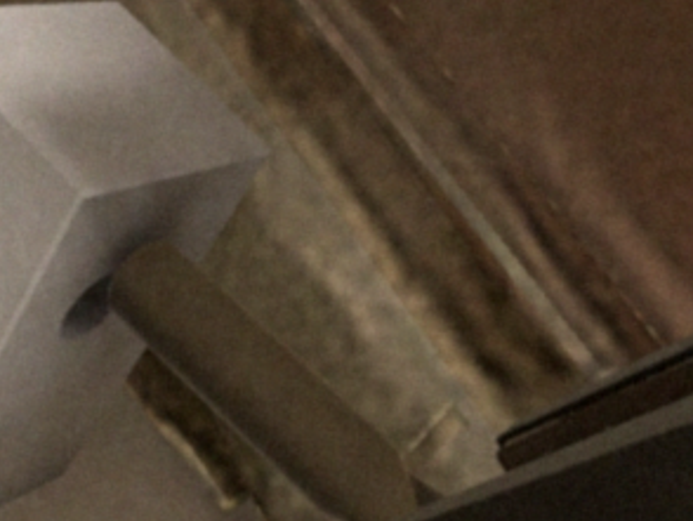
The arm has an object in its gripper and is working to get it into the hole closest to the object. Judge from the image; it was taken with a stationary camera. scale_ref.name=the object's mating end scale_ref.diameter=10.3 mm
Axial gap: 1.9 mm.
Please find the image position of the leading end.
(138, 274)
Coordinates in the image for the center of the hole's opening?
(95, 305)
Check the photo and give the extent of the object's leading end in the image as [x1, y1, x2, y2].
[103, 236, 172, 310]
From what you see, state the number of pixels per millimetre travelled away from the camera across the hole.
3.1
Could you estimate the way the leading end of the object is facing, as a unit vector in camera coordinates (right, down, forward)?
[-0.67, -0.67, 0.32]
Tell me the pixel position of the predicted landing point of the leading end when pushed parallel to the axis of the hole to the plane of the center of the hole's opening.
(127, 262)
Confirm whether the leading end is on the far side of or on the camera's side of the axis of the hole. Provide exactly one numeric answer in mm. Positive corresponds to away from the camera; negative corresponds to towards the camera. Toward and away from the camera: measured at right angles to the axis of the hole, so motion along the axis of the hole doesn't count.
-3
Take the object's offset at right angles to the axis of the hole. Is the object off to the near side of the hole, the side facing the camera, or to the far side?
near
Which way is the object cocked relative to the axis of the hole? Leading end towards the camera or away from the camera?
Away
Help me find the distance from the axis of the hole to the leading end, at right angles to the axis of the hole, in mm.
6 mm
